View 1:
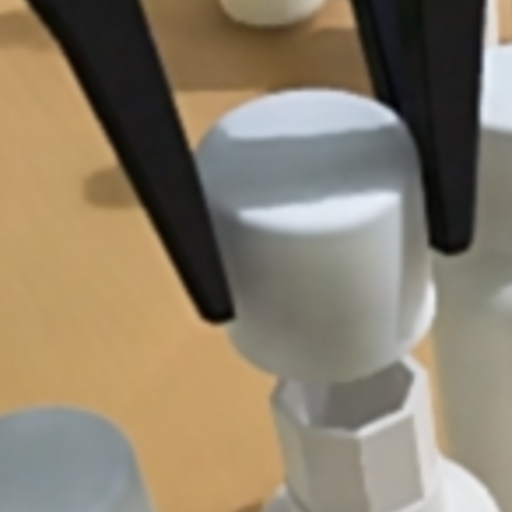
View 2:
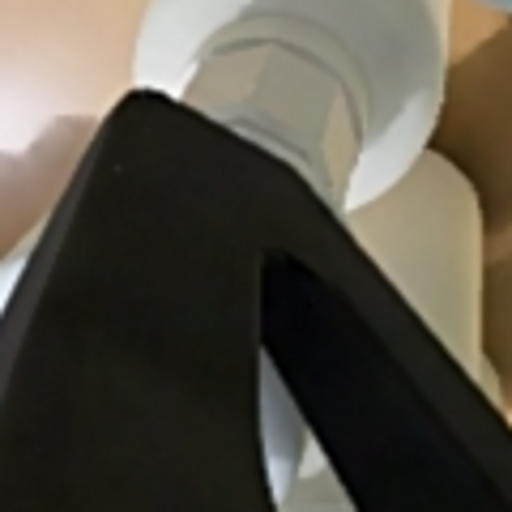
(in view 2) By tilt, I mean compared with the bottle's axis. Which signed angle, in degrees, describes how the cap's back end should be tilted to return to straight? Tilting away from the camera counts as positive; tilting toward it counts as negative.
+2.6°

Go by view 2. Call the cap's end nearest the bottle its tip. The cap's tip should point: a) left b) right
a

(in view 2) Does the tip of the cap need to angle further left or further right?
Further left
